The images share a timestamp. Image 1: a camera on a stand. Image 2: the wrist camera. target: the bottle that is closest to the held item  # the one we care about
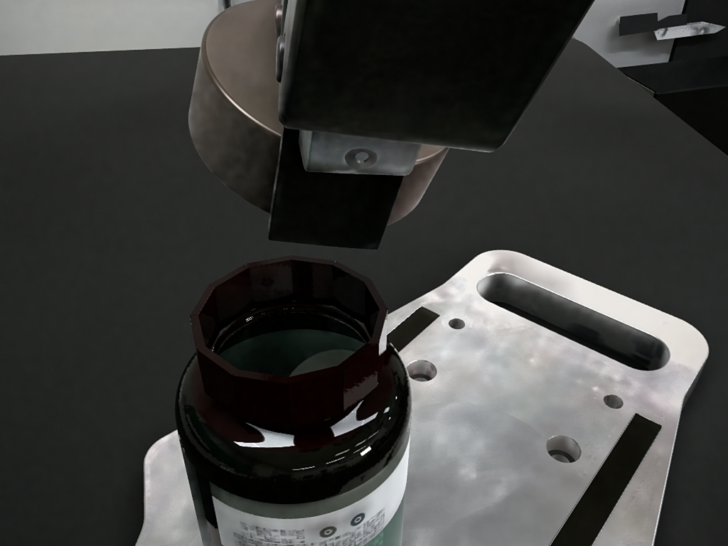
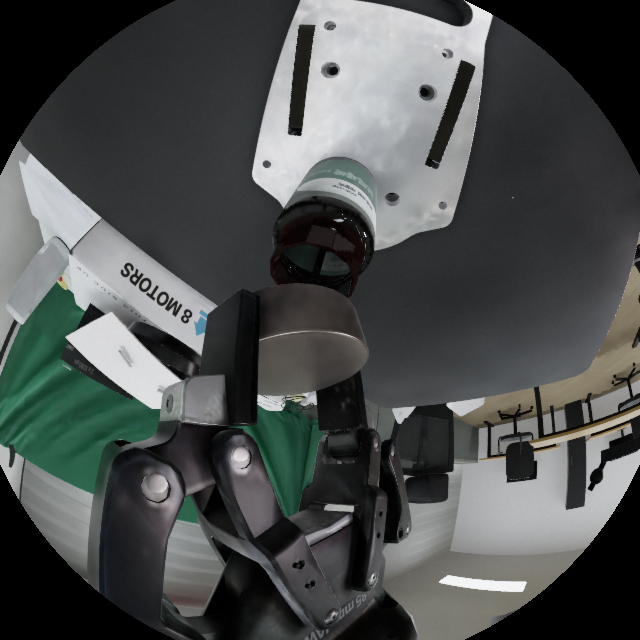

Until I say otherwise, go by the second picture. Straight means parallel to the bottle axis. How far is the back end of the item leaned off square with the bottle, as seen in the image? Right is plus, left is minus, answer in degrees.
21°
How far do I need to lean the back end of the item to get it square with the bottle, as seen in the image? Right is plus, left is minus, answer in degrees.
-21°
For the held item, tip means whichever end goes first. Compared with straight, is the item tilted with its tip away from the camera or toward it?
It's tilted with its tip away from the camera.
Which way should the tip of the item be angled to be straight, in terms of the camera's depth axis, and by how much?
Toward the camera, 6°
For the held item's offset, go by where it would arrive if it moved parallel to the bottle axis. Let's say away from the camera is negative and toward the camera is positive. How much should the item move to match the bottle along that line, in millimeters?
-12 mm
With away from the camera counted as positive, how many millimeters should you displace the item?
12 mm
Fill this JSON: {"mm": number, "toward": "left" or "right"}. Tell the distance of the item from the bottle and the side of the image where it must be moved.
{"mm": 3, "toward": "right"}
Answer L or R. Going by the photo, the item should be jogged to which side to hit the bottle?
R
